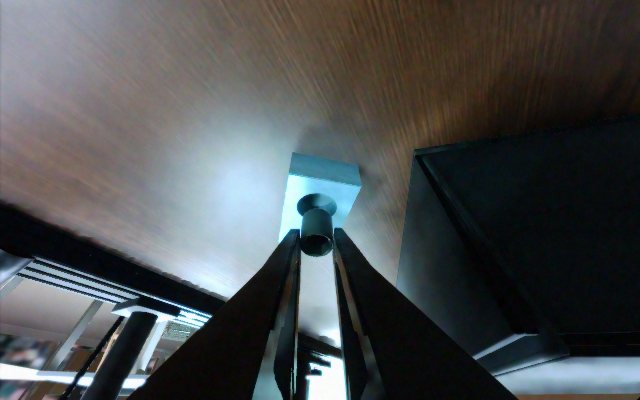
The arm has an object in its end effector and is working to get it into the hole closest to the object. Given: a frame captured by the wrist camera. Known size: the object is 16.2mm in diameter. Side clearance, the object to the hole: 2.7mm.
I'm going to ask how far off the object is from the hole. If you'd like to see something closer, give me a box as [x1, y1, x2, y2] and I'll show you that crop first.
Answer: [260, 170, 370, 280]
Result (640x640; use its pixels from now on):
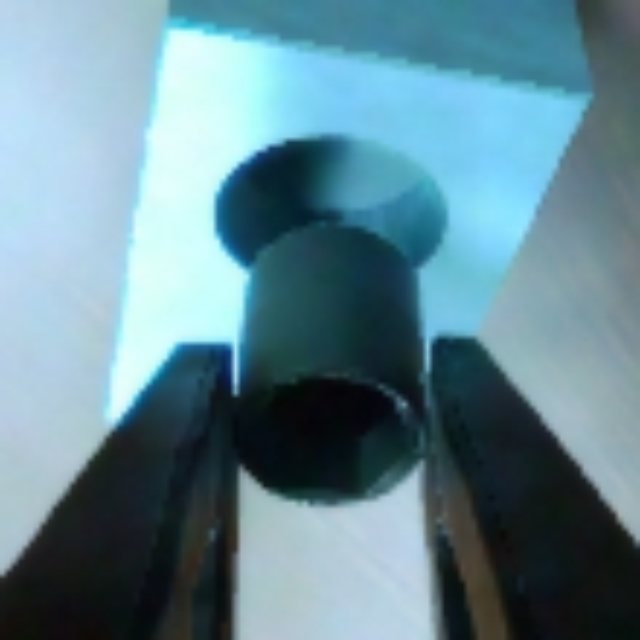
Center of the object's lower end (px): (333, 291)
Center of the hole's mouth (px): (330, 221)
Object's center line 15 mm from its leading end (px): (330, 404)
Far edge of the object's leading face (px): (331, 357)
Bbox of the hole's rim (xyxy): [213, 135, 447, 295]
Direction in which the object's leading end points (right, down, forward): [0.00, -0.54, 0.84]
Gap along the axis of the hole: 4.2 mm
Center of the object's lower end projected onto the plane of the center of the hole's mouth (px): (334, 257)
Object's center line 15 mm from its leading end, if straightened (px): (330, 430)
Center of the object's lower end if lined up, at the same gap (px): (329, 255)
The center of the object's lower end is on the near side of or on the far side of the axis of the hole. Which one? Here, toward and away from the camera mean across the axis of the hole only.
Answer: Far side
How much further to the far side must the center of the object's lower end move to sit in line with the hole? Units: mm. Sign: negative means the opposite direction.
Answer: -5.0
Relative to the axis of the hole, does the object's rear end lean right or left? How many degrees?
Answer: 0 degrees
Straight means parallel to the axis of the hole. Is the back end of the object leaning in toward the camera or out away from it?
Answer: toward
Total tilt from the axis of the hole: 13 degrees
